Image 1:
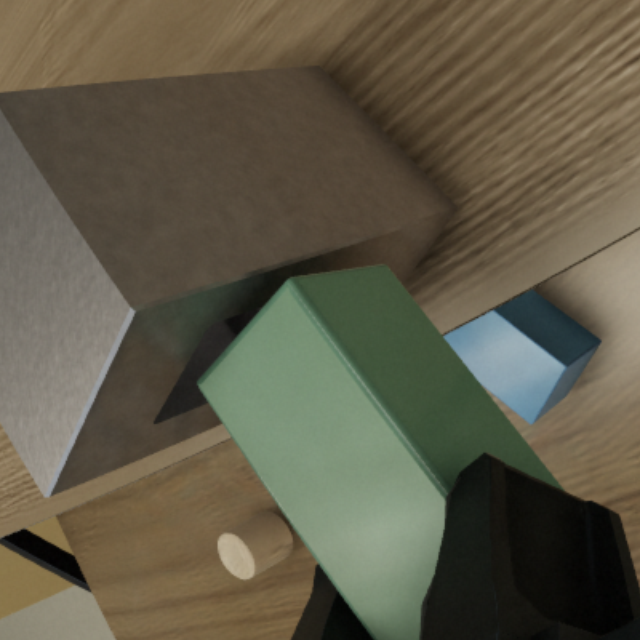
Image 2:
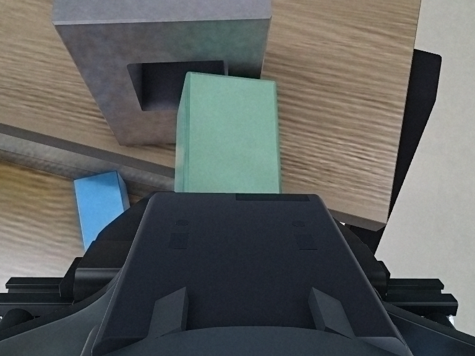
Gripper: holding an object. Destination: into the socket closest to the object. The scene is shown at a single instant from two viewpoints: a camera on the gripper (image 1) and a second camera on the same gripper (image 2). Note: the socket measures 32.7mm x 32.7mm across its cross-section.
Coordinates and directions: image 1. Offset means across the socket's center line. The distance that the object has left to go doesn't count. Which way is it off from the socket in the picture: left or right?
Right
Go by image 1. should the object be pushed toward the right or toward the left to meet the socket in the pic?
toward the left
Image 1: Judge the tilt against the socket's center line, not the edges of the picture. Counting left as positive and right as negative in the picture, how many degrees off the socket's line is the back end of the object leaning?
3°
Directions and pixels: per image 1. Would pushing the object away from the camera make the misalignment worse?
No
